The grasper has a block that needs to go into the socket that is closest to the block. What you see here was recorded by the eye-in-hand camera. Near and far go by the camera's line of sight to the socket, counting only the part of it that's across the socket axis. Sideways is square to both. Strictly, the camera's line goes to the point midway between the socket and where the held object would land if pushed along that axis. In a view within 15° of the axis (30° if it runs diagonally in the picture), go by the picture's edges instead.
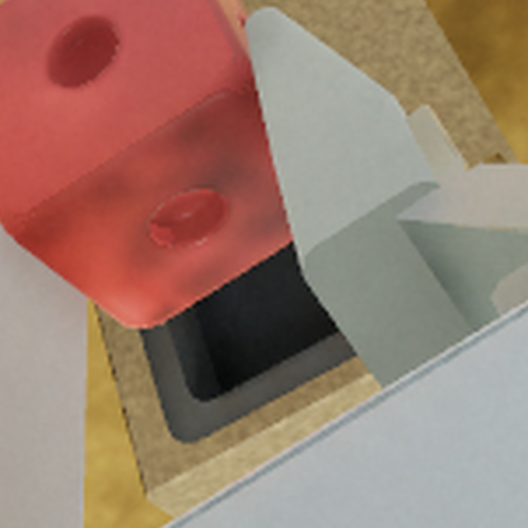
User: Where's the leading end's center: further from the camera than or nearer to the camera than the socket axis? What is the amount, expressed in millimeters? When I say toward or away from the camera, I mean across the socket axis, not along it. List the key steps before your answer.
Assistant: Leading end at (207, 180), socket at (267, 242)
Gap along the axis ≈ 25.7 mm
Pushed straight in, it lands at (281, 262)
Its miss has a component of 24.5 px nearer to the camera
Scale that way ≈ 5.67 px/mm
Offset = 24.5 / 5.67 = 4.3 mm
Final answer: Nearer, 4.3 mm

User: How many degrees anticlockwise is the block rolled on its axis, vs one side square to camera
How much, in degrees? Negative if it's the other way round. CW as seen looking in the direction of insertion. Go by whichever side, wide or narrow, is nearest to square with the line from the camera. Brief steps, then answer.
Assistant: Across its leading end, its midline runs from (106, 244) to (310, 115)
Square to the camera, that would run from (119, 268) to (293, 94)
So it's rolled about 16° clockwise
Final answer: -16
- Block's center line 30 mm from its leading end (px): (93, 64)
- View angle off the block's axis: 39 degrees
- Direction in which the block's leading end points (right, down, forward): [0.42, 0.57, 0.70]
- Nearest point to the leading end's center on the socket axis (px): (192, 159)
